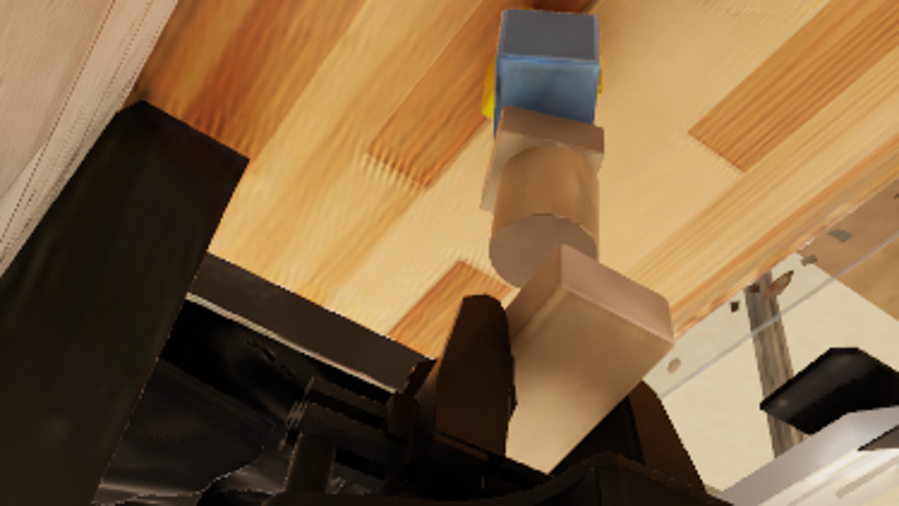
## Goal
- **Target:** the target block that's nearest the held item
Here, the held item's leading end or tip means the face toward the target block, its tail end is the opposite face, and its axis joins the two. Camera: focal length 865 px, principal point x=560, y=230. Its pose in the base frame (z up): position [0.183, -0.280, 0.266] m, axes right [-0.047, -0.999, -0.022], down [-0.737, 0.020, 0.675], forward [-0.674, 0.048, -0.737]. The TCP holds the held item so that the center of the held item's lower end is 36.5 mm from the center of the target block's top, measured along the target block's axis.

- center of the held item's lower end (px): x=538, y=356
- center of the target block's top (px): x=543, y=256
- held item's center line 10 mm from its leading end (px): x=537, y=388
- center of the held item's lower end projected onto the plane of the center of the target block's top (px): x=544, y=246
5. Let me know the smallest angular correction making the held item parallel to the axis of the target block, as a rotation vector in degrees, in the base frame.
[-1, -7, 0]
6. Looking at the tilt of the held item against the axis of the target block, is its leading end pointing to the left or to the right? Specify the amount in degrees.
0.8° left
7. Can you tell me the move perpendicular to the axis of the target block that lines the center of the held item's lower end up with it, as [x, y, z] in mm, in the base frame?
[-3.8, 0.4, 0.0]
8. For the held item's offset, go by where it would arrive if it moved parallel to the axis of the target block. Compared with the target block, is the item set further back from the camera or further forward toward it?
Further forward
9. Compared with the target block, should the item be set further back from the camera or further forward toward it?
Further back
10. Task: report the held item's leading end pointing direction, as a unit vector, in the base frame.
[-0.12, 0.03, -0.99]
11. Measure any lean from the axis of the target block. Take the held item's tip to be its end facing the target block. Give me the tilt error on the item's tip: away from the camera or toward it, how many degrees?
Away from the camera, 6.8°
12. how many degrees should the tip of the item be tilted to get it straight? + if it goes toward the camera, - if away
+6.8°
